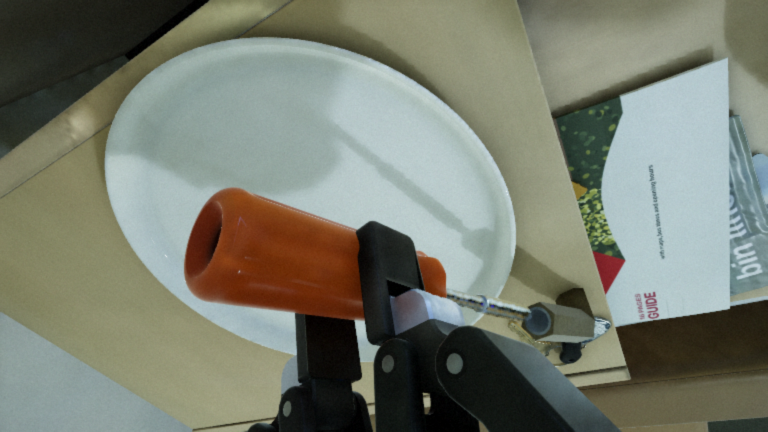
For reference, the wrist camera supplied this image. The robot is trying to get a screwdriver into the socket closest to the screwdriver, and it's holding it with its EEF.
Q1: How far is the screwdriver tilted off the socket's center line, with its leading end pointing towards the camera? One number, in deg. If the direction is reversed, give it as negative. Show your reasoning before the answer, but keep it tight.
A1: If it were straight, the screwdriver would be seen about 27° from end-on
It's seen about 24° from end-on
Its tail end leans 27 - 24 = 3° towards the camera, so its leading end points away from the camera
Answer: -3

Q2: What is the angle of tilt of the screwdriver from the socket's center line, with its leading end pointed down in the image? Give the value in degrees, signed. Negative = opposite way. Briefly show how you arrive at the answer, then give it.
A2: Leading end at (531, 315)
50 mm back along its center line: (487, 305)
If it were straight, that would be at (483, 309)
The difference has a component of 4.2 px up in the image
At about 2.04 px/mm, that's 4.2 / 2.04 = 2.1 mm
Its tail end leans asin(2.1 / 50) = 2° that way, so its leading end points down in the image
Answer: 2

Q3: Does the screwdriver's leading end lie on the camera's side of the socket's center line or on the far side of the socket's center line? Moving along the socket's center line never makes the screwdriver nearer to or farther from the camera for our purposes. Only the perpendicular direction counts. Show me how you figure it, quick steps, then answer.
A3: Leading end at (531, 315), socket at (537, 320)
Gap along the axis ≈ 0.3 mm
Pushed straight in, it lands at (531, 315)
Its miss has a component of 6.0 px away from the camera
Scale that way ≈ 1.66 px/mm
Offset = 6.0 / 1.66 = 3.6 mm
Answer: far side

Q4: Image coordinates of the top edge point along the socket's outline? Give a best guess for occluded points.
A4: (537, 309)

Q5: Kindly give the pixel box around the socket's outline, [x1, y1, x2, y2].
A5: [527, 309, 548, 332]

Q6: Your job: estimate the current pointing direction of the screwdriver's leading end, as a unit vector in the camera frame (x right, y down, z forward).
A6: [0.69, 0.28, 0.67]
